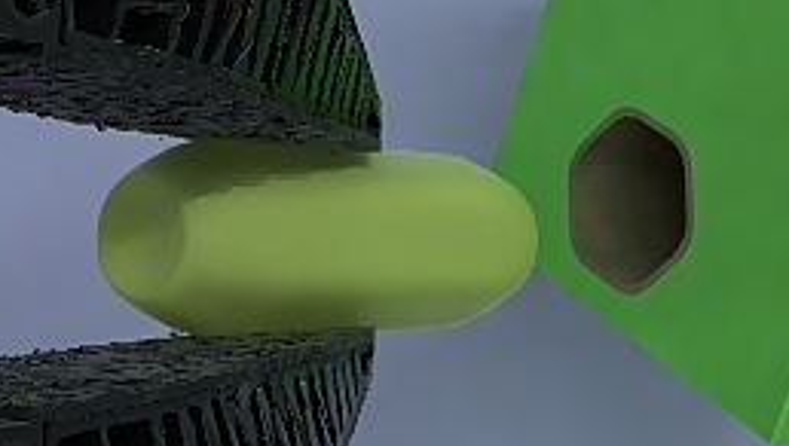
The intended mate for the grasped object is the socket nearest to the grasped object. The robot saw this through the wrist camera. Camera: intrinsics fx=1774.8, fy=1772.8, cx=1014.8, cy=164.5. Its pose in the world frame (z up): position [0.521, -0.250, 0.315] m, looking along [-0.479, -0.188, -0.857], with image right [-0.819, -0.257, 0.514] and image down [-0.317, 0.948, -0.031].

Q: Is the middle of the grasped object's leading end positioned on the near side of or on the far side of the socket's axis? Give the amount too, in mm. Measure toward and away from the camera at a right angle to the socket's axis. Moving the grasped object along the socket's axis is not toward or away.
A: near side, 3 mm
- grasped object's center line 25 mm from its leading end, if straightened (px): (320, 244)
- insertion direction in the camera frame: [0.56, 0.02, 0.83]
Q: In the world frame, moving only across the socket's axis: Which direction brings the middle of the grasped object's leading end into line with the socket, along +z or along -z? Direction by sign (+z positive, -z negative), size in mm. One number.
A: -3
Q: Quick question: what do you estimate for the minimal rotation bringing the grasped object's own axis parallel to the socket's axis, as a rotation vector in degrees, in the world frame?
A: [-4, 10, 1]
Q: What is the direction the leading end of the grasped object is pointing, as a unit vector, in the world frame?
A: [-0.78, -0.23, -0.58]
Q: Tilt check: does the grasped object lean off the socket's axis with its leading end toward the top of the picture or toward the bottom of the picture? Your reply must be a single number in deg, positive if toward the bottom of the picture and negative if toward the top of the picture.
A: 1.5
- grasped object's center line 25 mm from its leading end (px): (347, 239)
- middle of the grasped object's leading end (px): (496, 241)
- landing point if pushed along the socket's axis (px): (644, 238)
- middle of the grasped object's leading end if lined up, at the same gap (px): (480, 199)
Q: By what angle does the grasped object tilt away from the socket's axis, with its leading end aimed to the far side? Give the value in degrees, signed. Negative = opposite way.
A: 10.3
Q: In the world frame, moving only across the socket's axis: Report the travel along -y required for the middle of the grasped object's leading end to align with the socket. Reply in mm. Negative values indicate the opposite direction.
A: 5
